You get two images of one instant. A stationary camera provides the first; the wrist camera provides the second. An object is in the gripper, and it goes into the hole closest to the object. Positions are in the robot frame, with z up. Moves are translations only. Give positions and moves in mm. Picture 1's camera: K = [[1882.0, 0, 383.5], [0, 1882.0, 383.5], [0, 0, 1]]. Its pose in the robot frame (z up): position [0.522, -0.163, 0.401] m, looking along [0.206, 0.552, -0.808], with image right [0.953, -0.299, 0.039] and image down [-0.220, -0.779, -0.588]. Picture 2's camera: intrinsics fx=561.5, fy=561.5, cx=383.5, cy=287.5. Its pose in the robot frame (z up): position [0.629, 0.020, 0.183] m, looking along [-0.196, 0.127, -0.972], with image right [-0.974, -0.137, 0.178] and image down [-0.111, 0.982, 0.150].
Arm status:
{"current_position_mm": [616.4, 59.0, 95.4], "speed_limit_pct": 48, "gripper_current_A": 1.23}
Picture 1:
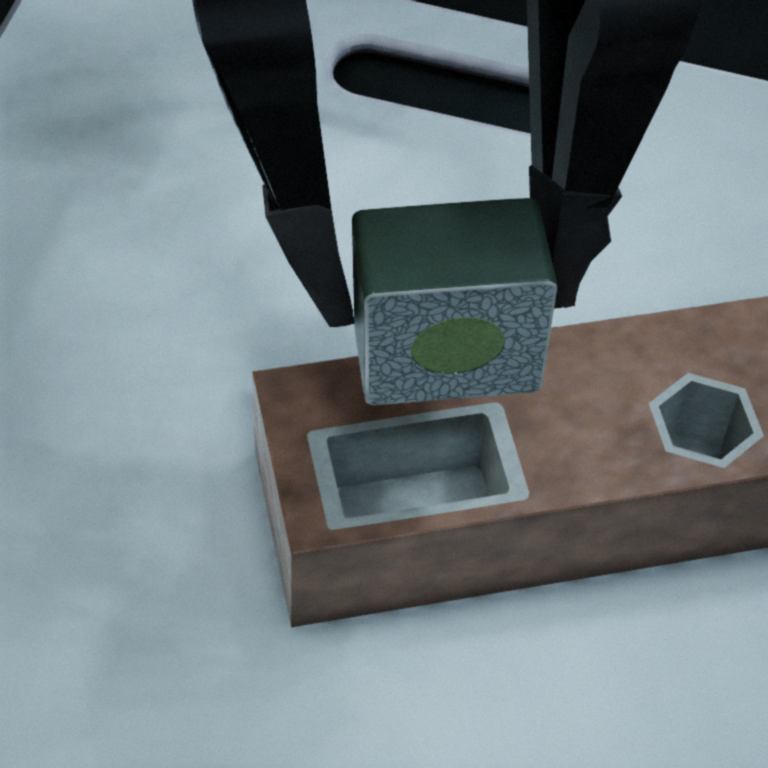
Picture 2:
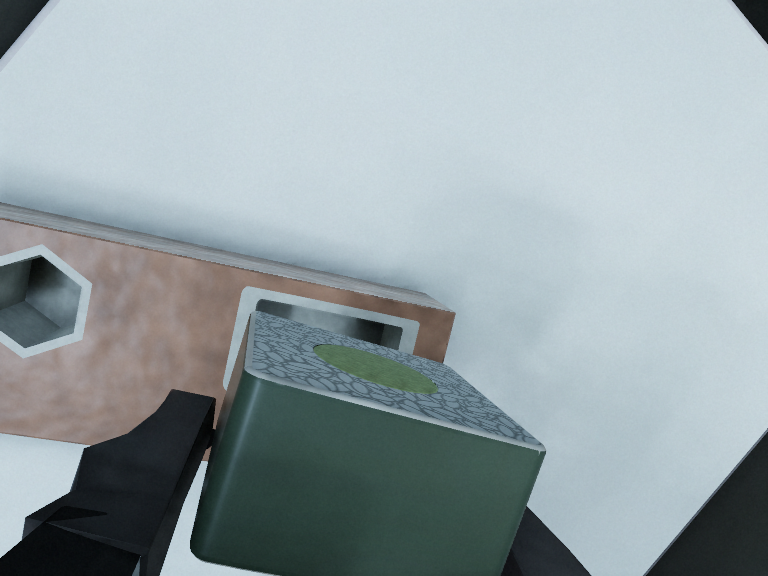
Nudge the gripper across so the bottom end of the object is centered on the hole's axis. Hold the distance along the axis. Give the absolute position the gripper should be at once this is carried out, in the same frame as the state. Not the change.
[614.7, 65.3, 95.4]
